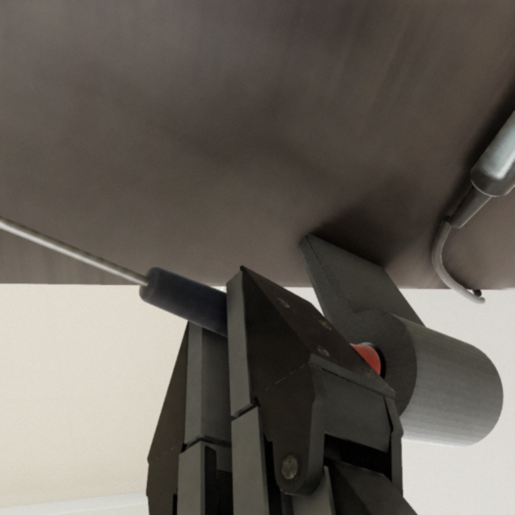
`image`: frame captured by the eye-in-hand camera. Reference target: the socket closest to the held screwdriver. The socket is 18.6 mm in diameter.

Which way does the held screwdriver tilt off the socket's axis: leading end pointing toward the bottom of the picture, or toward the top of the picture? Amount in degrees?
Down, 5°
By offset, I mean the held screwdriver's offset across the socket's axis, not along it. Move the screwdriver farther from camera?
Yes
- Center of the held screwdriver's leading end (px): (361, 369)
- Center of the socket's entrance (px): (363, 369)
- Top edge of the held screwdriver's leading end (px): (367, 345)
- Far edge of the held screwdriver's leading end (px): (342, 365)
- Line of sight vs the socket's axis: 40°
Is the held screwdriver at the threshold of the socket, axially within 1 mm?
No
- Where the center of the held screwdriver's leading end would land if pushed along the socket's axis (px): (376, 373)
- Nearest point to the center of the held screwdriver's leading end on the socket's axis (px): (348, 365)
